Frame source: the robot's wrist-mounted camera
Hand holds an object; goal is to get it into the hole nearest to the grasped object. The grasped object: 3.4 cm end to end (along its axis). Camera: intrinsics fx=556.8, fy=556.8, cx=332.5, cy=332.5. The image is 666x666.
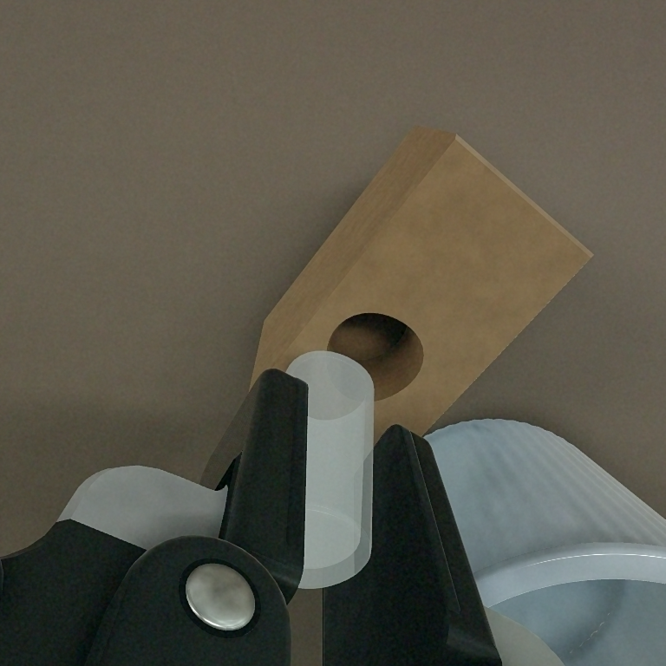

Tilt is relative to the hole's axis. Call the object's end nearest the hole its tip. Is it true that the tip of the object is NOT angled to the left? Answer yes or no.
yes
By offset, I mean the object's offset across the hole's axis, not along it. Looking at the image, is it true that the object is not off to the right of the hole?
Yes
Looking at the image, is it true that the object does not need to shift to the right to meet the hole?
No
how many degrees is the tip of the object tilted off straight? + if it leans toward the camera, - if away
+6°
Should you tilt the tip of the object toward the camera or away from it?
away
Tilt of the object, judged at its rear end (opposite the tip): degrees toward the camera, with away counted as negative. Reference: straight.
-6°
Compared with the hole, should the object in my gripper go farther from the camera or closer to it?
It should go closer to the camera.
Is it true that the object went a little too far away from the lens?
Yes
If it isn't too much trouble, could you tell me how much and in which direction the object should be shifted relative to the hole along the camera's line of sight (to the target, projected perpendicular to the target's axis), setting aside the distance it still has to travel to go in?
2.5 mm toward the camera
